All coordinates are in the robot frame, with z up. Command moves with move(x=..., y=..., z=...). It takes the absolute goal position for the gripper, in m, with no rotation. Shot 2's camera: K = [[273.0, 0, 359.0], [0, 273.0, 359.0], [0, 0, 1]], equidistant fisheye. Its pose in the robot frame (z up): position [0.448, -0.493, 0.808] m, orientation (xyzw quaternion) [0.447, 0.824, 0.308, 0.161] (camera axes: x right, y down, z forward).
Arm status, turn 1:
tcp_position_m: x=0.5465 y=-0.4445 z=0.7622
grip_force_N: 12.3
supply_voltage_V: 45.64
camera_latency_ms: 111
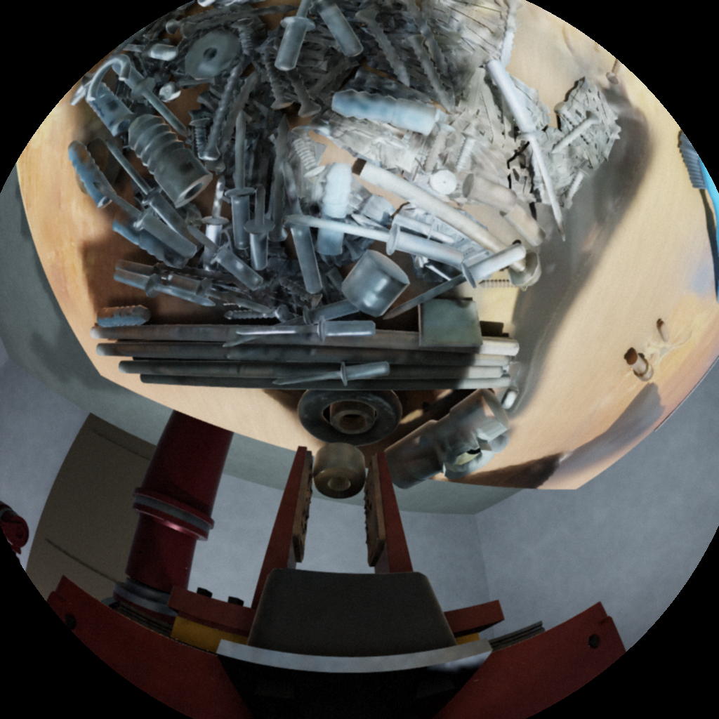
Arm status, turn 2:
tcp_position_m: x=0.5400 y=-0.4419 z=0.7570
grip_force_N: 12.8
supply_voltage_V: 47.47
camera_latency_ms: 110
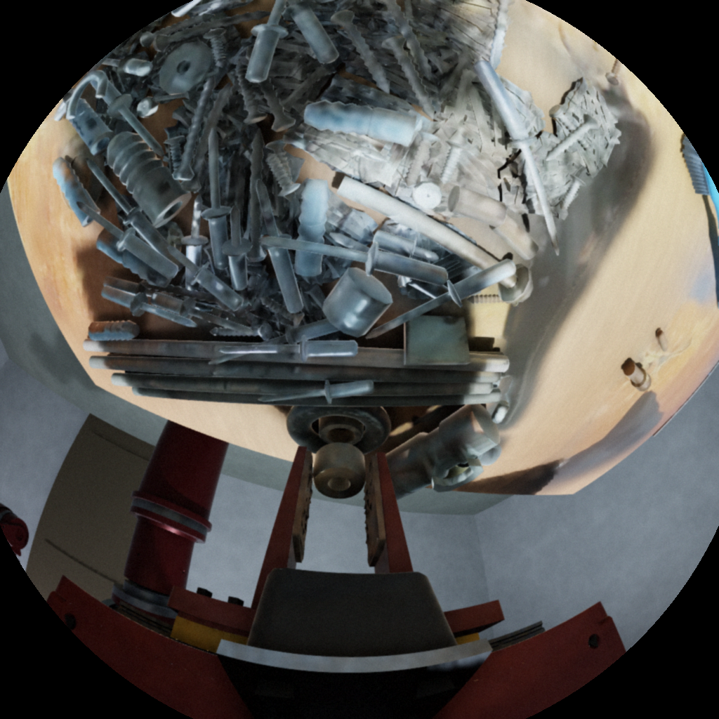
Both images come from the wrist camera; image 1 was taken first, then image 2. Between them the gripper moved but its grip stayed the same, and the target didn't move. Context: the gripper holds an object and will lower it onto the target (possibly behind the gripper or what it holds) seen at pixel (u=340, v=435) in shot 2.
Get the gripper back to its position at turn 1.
move(x=0.5465, y=-0.4445, z=0.7622)
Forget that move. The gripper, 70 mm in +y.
move(x=0.5400, y=-0.3719, z=0.7570)
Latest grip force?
12.8 N
